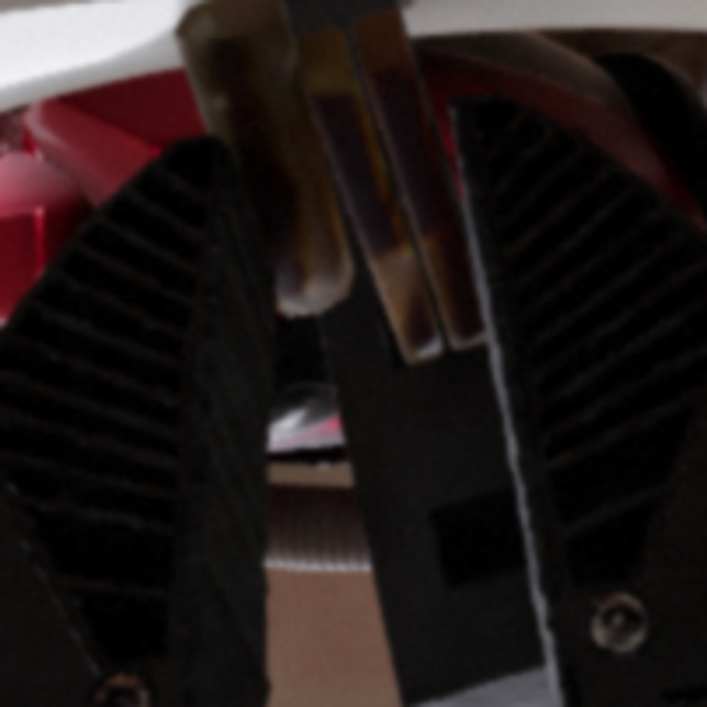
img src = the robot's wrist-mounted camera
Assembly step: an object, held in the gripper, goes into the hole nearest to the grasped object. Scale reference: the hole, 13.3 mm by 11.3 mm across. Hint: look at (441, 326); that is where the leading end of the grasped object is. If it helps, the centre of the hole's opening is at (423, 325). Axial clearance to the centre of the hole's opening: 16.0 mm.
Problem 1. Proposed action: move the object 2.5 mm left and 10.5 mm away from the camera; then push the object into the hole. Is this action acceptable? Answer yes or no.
No. Swing the object's tail end 6 deg towards the camera, pivoting on its leading end. Then make that move, and slide it straight in.
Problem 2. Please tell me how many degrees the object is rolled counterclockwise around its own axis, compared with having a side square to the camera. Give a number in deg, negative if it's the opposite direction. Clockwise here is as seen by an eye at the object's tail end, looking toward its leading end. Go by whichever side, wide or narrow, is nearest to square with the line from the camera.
-2
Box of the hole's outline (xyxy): [374, 282, 474, 370]
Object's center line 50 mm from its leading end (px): (361, 71)
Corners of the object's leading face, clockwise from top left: (393, 310), (475, 286), (492, 343), (407, 368)
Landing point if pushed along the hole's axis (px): (460, 377)
